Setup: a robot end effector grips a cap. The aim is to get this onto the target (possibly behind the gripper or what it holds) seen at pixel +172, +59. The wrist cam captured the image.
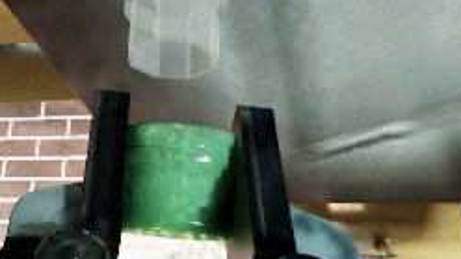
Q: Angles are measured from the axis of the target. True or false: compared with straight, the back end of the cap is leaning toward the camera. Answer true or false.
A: false
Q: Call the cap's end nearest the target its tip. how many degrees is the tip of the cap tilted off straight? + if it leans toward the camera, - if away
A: +10°
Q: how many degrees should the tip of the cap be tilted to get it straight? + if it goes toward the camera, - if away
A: -10°
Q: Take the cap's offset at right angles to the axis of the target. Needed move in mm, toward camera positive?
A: -2 mm
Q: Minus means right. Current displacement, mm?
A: -2 mm
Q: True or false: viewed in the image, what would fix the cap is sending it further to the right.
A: False
